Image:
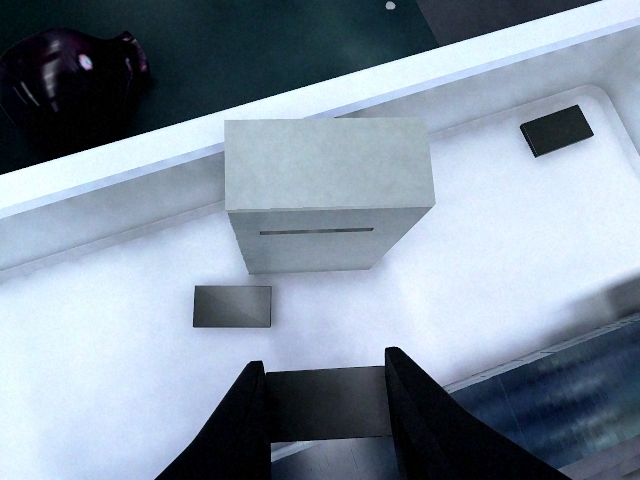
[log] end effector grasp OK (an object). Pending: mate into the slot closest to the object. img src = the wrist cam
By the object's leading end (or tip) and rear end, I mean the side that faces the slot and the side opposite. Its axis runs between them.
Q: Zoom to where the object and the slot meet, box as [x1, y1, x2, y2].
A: [90, 90, 480, 480]
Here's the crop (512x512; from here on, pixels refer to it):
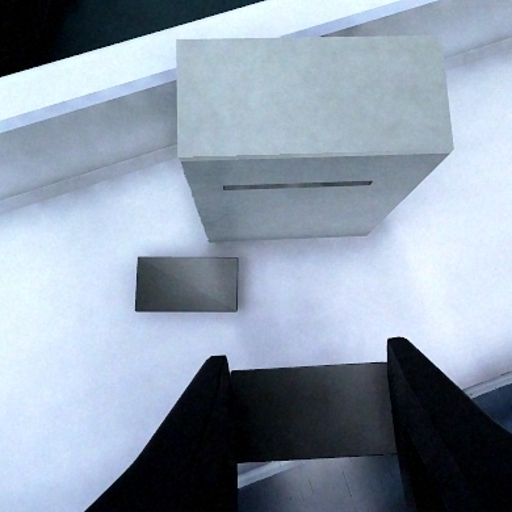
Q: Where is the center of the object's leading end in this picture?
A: (310, 365)
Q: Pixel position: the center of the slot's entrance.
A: (298, 185)
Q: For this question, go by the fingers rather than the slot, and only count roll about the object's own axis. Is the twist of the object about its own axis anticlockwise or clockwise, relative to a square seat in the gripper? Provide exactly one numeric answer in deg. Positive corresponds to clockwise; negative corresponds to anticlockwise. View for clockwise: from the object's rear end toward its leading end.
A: -0.8
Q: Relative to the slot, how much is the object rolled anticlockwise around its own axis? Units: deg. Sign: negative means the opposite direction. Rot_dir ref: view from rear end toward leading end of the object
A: 5.4
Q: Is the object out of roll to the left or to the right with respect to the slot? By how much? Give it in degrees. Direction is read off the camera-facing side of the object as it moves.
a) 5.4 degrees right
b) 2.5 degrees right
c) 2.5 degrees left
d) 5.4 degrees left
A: d
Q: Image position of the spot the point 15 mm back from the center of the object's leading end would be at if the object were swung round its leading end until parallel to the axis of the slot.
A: (315, 456)
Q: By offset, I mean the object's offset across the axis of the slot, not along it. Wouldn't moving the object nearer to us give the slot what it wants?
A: No
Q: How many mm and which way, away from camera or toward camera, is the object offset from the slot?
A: 6.2 mm toward the camera.
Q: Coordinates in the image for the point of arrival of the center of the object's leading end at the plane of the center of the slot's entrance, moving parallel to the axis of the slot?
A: (299, 177)
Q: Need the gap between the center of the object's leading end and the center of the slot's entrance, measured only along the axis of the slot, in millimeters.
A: 34.2 mm
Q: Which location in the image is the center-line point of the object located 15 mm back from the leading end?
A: (315, 456)
